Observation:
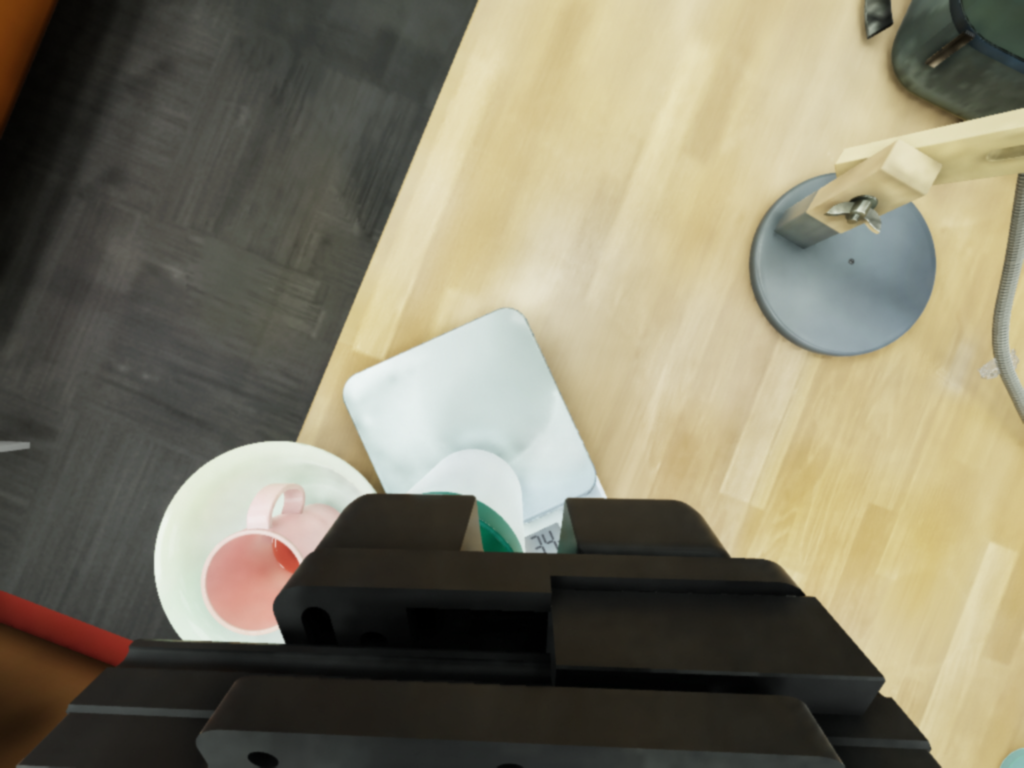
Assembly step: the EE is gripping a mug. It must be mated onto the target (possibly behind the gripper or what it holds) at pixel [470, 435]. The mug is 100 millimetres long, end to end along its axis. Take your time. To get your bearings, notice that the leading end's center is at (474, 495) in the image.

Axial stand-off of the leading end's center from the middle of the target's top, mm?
Unclear when looking along the axis: about 9 to 35 mm. A side view would help.
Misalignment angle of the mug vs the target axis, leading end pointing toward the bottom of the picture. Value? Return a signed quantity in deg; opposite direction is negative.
-4
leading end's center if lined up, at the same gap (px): (467, 439)
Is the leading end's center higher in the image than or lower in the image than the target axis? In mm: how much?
lower, 38 mm
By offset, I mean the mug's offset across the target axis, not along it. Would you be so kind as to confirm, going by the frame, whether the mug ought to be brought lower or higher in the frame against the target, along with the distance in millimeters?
Higher, 38 mm
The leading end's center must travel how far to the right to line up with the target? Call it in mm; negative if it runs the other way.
-5
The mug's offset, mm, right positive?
5 mm
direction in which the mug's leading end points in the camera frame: [0.05, -0.06, 1.00]
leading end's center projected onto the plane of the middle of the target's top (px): (476, 488)
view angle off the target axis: 11°
